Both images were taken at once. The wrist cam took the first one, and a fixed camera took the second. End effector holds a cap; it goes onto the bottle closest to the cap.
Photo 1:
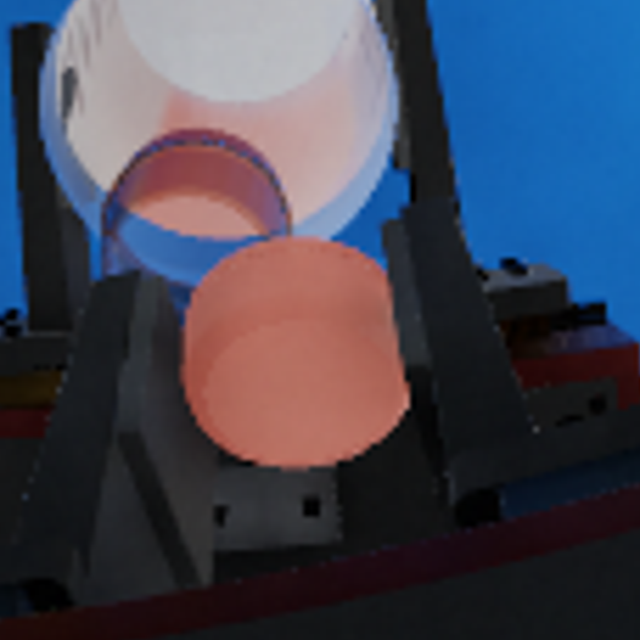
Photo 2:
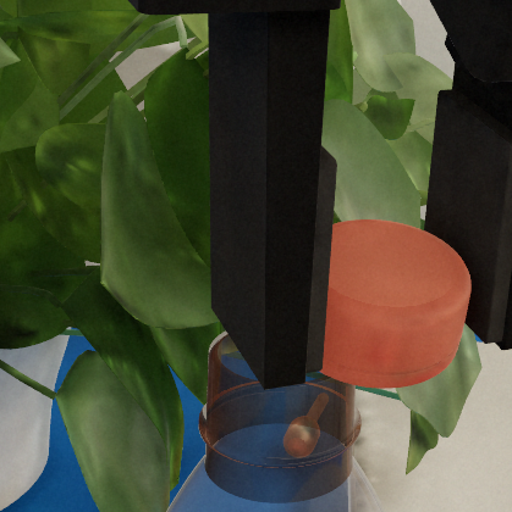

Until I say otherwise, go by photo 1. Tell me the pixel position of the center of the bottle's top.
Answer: (189, 270)

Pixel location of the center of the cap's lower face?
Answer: (295, 321)

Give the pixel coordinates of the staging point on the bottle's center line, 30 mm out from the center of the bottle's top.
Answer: (173, 379)

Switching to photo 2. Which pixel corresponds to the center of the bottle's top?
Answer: (283, 351)

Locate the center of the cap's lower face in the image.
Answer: (372, 334)

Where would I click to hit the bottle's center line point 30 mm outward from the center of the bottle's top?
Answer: (290, 189)

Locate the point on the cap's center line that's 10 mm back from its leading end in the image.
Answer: (380, 286)

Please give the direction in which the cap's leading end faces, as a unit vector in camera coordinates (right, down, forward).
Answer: [-0.17, 0.84, 0.52]

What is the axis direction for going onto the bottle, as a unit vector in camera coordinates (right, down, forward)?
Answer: [-0.09, 0.93, 0.37]

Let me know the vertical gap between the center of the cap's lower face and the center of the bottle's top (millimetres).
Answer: 5.6

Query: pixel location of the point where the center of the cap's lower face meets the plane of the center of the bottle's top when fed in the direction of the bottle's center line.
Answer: (370, 363)

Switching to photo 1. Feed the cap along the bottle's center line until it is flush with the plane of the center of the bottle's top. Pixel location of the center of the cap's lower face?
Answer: (295, 302)

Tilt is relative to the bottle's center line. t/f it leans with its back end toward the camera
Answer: false

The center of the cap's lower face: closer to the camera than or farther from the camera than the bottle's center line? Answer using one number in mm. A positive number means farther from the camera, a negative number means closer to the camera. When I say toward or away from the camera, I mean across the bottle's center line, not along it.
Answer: 3.9

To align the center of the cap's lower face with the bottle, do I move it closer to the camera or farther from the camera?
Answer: Closer

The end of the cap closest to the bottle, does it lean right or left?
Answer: It leans left.

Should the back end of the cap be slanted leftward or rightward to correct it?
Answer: It should be slanted leftward.

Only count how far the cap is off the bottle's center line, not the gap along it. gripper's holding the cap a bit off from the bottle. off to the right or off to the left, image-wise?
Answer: to the right

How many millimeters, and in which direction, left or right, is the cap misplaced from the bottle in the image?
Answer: 14.8 mm, right

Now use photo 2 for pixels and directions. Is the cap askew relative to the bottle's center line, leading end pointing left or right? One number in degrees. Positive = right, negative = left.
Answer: -3.9

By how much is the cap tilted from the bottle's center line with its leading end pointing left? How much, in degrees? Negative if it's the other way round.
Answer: 3.9
